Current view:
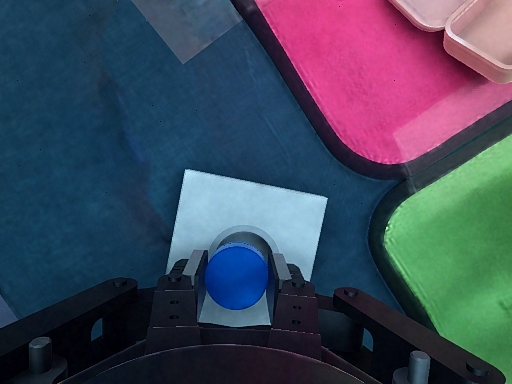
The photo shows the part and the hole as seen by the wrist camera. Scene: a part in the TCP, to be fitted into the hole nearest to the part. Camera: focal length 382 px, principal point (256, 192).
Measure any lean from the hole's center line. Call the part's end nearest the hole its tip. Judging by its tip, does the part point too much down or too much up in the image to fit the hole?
down
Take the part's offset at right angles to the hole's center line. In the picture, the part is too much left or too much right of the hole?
Too much left
